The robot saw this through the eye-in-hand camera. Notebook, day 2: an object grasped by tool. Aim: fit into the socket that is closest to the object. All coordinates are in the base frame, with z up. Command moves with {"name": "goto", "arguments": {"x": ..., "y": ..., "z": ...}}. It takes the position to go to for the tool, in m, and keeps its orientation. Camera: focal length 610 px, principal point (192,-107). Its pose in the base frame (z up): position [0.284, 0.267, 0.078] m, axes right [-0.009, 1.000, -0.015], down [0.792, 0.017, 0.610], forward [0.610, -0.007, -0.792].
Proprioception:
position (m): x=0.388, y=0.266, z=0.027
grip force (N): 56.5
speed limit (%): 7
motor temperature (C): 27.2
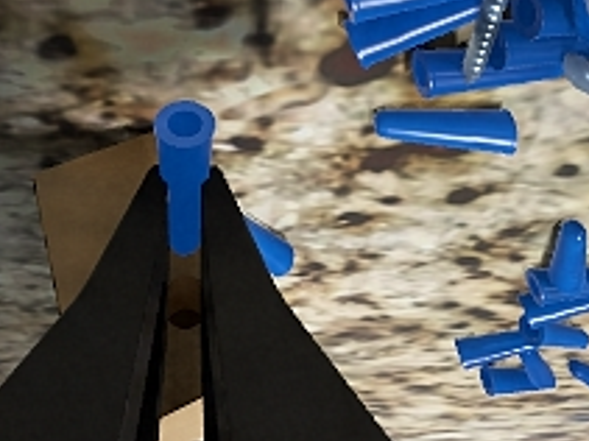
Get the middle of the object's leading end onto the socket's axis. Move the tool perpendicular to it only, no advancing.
{"name": "goto", "arguments": {"x": 0.388, "y": 0.266, "z": 0.030}}
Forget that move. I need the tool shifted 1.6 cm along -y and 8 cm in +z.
{"name": "goto", "arguments": {"x": 0.388, "y": 0.250, "z": 0.107}}
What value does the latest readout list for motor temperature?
27.2 C
